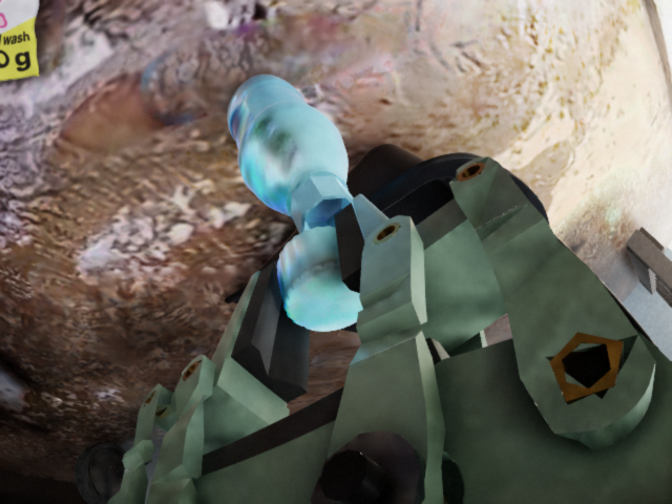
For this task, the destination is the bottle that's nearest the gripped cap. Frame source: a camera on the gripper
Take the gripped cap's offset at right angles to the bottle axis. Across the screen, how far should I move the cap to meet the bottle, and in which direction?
10 mm to the right
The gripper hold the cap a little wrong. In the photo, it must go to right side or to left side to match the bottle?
Right side
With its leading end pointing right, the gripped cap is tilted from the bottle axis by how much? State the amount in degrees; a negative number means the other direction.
5
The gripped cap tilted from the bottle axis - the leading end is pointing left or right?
right
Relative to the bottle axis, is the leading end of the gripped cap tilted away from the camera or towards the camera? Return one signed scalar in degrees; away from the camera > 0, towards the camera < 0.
7
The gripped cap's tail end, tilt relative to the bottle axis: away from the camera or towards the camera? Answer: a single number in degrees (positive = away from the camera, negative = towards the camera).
-7
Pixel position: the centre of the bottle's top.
(331, 222)
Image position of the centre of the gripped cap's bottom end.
(321, 263)
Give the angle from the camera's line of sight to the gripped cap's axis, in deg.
40 deg
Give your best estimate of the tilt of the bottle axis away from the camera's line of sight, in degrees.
41 deg
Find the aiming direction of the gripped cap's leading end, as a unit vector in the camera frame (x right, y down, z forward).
[-0.23, -0.59, 0.77]
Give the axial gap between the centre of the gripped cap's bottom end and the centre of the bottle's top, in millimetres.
18 mm
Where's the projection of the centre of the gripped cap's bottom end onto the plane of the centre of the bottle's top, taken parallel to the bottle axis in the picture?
(306, 232)
